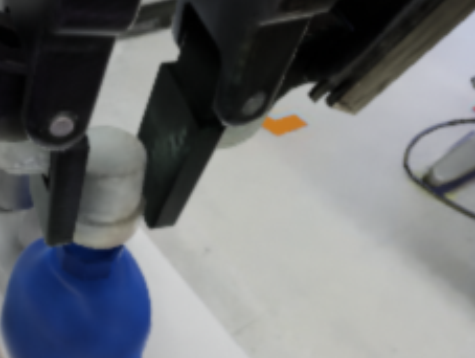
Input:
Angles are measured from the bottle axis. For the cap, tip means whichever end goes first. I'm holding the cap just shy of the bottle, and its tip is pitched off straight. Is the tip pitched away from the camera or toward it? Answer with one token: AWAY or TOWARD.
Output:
AWAY

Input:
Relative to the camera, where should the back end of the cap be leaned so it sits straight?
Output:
Away from the camera

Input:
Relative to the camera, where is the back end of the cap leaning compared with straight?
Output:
Toward the camera
